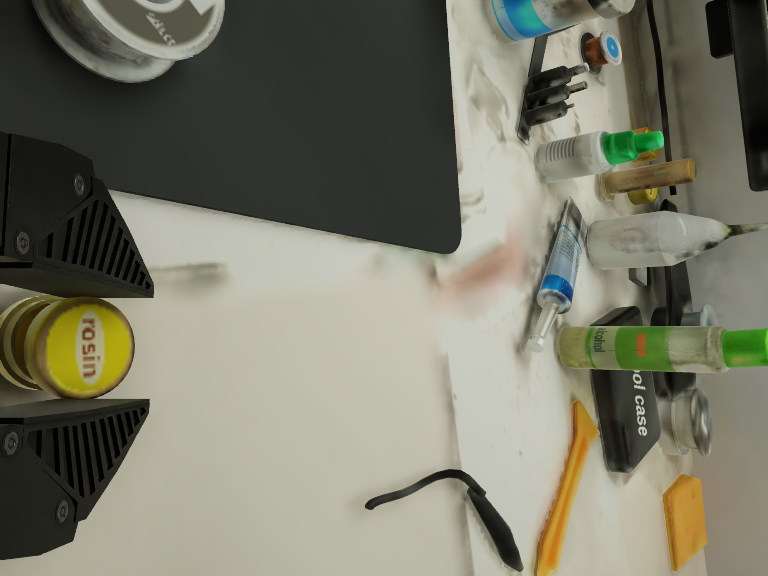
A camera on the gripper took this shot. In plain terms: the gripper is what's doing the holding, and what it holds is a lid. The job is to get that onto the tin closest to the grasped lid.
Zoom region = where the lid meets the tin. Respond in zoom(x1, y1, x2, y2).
zoom(0, 250, 200, 450)
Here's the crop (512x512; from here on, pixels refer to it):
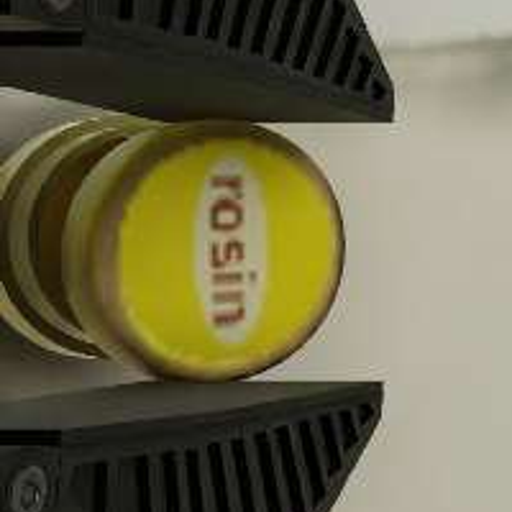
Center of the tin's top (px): [147, 234]
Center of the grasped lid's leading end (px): [195, 250]
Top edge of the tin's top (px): [143, 123]
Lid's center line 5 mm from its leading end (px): [216, 250]
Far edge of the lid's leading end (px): [315, 242]
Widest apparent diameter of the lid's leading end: 262 px
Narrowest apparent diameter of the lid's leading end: 250 px
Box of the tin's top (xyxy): [27, 123, 257, 346]
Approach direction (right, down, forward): [-0.73, 0.08, 0.68]
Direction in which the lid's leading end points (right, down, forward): [-0.77, 0.06, 0.63]
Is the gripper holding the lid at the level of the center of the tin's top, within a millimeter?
No
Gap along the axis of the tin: 13 mm
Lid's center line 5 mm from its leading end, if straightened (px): [213, 249]
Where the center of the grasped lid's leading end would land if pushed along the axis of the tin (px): [149, 253]
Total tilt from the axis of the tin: 4°
